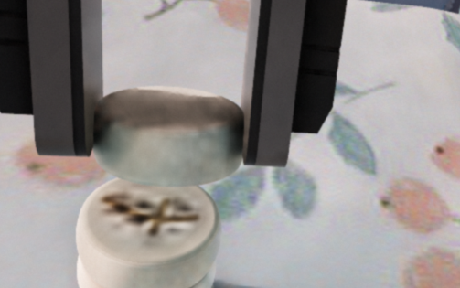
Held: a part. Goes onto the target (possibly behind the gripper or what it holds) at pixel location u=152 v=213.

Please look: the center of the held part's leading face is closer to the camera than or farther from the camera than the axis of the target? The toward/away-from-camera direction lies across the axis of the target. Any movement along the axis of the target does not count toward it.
farther
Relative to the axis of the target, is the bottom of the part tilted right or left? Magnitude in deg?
2 deg right
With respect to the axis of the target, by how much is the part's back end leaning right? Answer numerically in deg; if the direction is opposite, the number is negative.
-2
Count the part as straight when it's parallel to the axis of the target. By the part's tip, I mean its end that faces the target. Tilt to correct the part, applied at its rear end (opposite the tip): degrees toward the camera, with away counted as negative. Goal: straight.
19°
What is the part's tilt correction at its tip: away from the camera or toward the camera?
The tip needs 19° away from the camera.
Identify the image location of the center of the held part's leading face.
(170, 160)
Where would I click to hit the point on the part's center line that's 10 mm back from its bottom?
(172, 106)
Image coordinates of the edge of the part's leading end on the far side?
(173, 135)
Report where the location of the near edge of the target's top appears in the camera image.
(148, 264)
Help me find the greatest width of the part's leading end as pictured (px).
148
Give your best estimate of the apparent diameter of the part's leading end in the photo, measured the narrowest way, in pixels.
54
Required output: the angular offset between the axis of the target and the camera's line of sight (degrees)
44
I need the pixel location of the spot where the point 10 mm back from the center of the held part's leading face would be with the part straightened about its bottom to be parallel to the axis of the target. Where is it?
(174, 116)
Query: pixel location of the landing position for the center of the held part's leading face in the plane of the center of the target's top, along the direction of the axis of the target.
(167, 206)
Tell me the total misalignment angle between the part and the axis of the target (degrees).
19
